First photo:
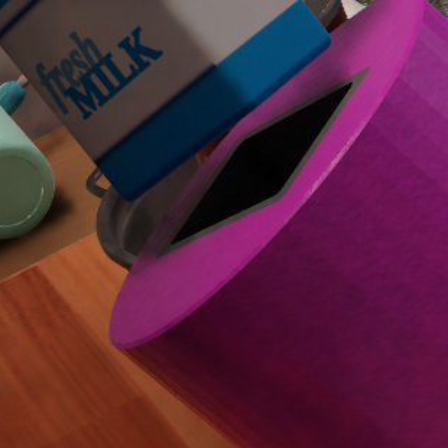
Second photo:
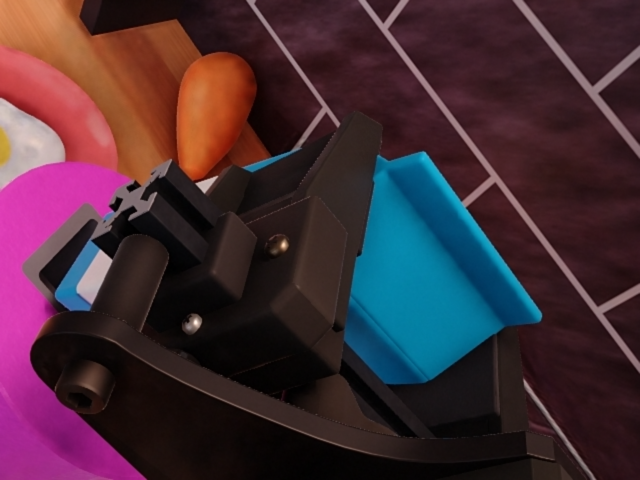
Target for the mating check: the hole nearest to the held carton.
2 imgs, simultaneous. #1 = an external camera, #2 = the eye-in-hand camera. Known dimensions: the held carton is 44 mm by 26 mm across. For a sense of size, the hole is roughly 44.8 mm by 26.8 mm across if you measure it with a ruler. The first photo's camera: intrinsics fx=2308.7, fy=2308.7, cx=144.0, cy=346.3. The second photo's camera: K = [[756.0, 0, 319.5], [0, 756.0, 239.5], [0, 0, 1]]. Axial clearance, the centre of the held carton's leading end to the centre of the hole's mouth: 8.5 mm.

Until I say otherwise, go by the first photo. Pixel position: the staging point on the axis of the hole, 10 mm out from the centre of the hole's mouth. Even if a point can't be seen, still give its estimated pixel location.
(217, 130)
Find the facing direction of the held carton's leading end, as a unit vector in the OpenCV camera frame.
[0.62, 0.78, 0.07]
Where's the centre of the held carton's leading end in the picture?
(229, 126)
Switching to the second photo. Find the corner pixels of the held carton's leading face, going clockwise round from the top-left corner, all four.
(105, 211), (222, 317), (182, 401), (49, 296)
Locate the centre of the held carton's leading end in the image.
(144, 308)
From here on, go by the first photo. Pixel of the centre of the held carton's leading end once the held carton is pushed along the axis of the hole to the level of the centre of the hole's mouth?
(264, 156)
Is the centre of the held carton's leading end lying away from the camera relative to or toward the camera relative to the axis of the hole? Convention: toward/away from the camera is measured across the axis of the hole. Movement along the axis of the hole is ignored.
away
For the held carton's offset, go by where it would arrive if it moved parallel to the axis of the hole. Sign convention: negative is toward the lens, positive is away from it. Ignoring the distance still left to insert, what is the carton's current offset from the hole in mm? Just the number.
1.6
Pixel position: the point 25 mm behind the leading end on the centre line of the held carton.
(142, 16)
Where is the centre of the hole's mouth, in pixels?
(258, 166)
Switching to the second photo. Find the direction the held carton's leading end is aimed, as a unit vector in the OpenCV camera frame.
[-0.76, 0.17, 0.63]
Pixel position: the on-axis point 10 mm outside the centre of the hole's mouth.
(151, 298)
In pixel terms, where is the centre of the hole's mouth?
(124, 311)
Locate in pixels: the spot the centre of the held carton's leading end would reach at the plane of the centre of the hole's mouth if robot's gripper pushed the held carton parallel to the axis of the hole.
(121, 319)
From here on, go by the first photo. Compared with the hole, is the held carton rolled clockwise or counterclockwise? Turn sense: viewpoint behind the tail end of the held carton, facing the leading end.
counterclockwise
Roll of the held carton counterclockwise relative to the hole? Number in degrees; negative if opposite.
+12.7
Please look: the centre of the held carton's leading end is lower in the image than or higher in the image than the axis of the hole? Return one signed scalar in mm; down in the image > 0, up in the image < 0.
-2.0
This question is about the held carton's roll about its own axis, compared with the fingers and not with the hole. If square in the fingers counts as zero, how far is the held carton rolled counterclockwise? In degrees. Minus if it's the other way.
+1.0
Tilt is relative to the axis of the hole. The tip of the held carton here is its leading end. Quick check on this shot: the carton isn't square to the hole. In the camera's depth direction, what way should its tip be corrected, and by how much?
Away from the camera, 10.1°
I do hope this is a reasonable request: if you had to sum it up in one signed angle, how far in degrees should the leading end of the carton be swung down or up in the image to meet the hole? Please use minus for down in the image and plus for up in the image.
+10.5°
